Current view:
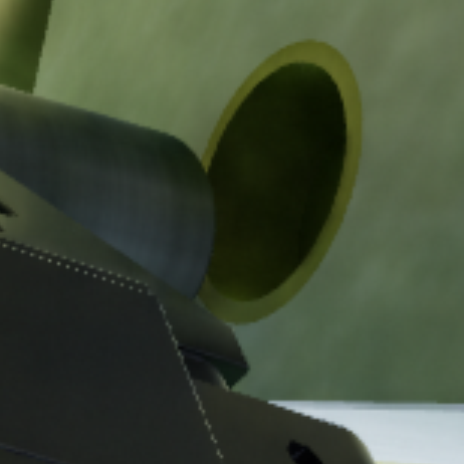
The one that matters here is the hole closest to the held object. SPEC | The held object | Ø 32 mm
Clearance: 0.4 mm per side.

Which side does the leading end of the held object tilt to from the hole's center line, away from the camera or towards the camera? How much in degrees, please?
Away, 17 degrees
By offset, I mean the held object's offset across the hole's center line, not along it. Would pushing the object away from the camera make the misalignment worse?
Yes
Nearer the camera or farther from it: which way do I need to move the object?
Nearer the camera.
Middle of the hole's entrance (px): (266, 180)
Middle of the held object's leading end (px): (134, 237)
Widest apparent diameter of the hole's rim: 250 px
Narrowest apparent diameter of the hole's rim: 129 px
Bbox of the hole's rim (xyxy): [198, 61, 346, 301]
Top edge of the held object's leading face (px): (165, 132)
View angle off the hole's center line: 63 degrees
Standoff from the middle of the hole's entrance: 6.3 mm
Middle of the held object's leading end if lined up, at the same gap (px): (220, 166)
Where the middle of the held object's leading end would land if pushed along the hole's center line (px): (175, 249)
